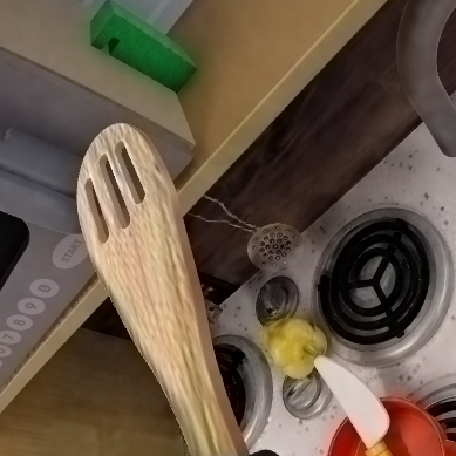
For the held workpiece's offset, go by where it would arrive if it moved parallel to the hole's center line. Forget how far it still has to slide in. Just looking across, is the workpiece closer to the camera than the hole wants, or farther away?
closer

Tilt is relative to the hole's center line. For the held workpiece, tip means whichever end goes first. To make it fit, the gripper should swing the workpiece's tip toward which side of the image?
Right

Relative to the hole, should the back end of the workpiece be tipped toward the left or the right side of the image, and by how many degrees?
Toward the left side, 7 degrees

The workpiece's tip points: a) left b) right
a

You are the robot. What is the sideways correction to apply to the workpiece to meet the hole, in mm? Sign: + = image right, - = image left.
+3 mm

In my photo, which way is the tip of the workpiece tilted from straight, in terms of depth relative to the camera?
Toward the camera

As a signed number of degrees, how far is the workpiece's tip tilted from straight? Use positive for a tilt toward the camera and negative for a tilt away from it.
+8°

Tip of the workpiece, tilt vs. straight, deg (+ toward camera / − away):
8°
